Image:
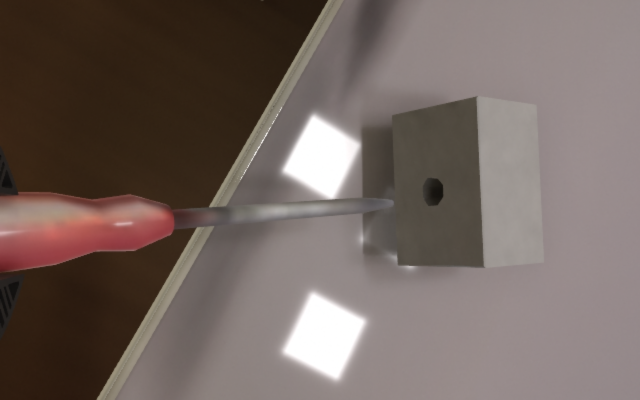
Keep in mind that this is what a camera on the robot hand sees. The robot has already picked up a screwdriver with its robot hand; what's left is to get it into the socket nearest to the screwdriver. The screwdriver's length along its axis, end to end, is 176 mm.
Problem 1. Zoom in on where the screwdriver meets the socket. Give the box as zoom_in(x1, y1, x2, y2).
zoom_in(310, 150, 450, 290)
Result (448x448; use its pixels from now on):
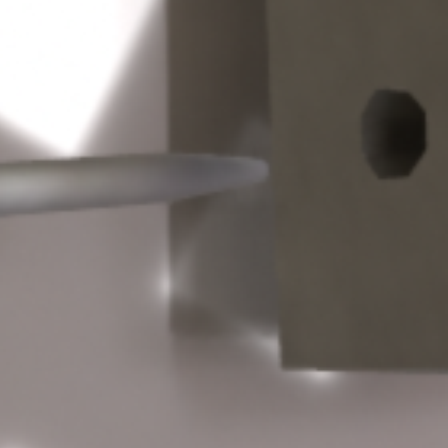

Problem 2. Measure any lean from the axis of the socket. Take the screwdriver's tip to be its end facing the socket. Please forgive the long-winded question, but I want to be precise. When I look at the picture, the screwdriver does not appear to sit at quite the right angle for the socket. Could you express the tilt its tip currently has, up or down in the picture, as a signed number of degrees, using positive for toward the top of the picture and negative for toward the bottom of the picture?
+3°

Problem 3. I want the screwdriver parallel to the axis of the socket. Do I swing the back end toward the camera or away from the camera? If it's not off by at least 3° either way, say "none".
none
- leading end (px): (262, 169)

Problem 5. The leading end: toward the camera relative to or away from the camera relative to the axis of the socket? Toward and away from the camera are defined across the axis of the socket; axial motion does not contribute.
toward

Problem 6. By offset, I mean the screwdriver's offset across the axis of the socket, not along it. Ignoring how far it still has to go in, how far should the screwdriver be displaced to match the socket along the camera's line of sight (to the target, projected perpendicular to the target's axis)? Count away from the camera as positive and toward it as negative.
+1.9 mm
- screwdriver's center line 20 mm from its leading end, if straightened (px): (139, 169)
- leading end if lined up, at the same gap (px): (252, 131)
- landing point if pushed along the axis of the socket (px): (401, 169)

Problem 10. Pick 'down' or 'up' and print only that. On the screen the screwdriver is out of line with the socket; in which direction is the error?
down

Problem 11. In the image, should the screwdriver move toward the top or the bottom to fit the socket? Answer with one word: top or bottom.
top
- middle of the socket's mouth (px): (391, 133)
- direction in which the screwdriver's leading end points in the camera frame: [0.77, -0.05, 0.63]
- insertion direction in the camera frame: [0.79, 0.00, 0.62]
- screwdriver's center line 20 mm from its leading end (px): (141, 179)
